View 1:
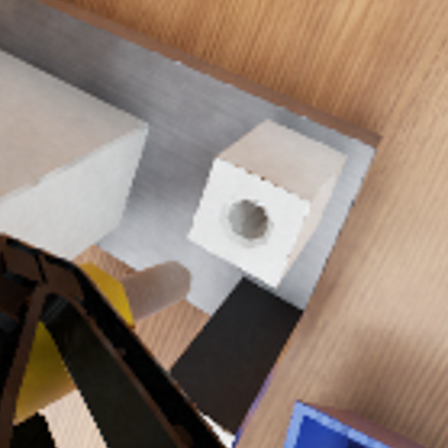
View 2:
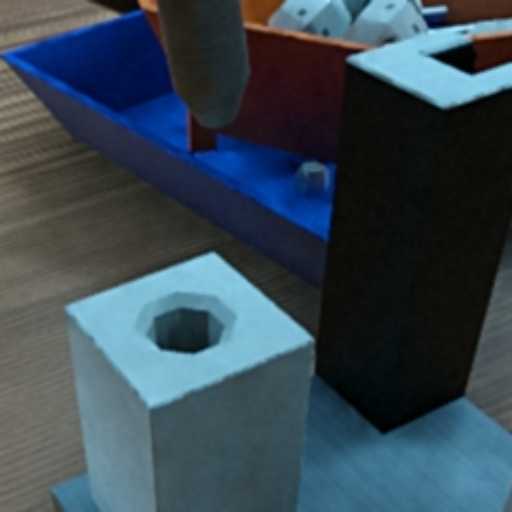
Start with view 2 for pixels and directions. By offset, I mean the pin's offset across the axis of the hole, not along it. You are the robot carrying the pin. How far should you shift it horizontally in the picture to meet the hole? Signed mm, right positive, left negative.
-4.1 mm
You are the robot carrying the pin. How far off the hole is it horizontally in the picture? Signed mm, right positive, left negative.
+4.1 mm
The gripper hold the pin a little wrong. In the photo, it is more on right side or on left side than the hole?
Right side
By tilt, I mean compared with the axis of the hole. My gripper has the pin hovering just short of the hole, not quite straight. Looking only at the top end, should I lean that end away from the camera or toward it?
Away from the camera.
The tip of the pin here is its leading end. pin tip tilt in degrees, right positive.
8
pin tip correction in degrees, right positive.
-8
